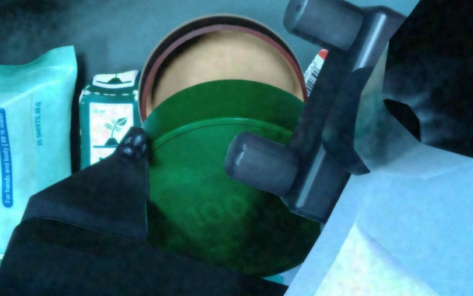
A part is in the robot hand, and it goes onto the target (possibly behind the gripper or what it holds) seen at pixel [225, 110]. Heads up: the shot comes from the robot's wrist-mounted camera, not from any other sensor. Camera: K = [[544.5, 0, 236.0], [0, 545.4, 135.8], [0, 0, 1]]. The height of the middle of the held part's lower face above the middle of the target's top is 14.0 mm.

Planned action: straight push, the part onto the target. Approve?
Not yet. Swing the part's rear end 4 degrees right and 22 degrees up in the image, pivoting on its leading end. Shift the part 2.1 mm left and 16.7 mm up in the image. Then guide it straight on.
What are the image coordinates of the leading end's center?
[234, 167]
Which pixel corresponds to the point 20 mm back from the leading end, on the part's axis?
[232, 208]
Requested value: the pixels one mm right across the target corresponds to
2.8
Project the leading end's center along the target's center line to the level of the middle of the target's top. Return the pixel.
[231, 156]
